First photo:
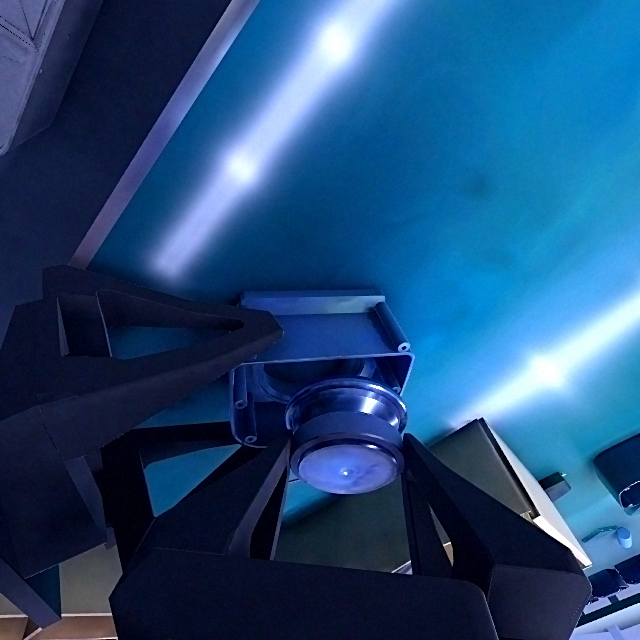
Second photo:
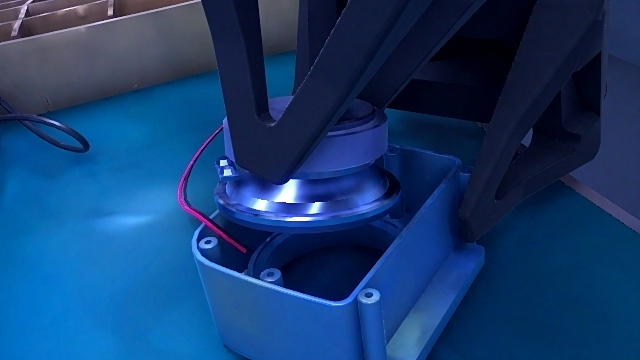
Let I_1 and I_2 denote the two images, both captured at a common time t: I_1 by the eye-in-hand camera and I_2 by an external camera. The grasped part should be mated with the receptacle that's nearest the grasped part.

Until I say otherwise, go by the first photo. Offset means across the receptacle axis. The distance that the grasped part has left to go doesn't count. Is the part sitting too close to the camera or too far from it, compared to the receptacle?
Too far
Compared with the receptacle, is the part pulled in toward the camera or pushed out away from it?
Pushed out
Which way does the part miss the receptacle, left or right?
right
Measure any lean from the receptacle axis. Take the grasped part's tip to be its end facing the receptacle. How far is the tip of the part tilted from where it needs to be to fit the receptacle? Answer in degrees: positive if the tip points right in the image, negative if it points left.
+13°
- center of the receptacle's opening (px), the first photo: (320, 404)
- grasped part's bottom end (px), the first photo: (345, 414)
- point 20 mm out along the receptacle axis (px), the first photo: (330, 443)
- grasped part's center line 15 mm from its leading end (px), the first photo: (346, 445)
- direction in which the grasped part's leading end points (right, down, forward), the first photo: [0.02, -0.64, 0.77]
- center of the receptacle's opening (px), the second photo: (324, 201)
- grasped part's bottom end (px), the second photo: (307, 197)
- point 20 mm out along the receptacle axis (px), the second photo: (316, 144)
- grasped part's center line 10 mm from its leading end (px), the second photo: (306, 164)
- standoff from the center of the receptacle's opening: 7.6 mm
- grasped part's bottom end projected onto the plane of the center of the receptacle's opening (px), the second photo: (311, 219)
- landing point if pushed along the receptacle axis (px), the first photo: (340, 401)
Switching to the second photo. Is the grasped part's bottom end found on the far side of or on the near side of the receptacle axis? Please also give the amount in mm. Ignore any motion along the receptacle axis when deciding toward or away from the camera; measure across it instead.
8.3 mm to the near side
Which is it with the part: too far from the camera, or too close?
Too close to the camera, 8.3 mm.
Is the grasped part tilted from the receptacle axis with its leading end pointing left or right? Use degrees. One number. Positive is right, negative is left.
-6
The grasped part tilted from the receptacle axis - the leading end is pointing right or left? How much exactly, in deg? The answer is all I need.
6 degrees left
